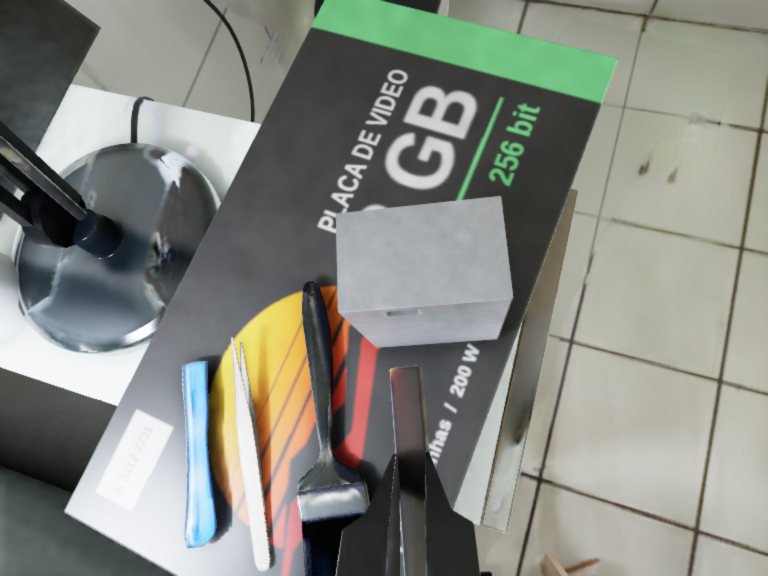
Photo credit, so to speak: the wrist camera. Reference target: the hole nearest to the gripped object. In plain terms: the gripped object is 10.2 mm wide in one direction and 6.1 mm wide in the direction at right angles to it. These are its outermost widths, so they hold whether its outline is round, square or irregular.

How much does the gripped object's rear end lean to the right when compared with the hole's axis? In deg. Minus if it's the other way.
1
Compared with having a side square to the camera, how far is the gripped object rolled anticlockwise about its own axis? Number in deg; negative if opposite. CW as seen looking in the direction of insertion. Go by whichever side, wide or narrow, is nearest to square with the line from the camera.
13
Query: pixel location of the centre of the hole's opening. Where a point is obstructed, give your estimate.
[403, 312]
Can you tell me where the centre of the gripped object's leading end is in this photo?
[405, 367]
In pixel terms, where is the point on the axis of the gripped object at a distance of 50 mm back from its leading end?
[418, 529]
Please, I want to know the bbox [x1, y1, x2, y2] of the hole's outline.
[384, 309, 421, 316]
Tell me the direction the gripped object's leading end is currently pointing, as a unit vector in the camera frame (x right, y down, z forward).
[-0.07, -0.96, 0.28]
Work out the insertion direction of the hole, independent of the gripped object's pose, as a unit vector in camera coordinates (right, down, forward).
[-0.05, -0.96, 0.27]
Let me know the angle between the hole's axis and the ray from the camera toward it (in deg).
77 degrees
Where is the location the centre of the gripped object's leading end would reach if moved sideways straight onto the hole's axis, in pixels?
[406, 367]
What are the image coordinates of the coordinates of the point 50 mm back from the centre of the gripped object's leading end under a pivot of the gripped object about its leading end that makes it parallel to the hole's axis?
[415, 529]
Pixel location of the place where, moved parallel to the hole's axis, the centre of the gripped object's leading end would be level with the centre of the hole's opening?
[402, 313]
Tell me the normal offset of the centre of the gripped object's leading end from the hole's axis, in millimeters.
0.4 mm
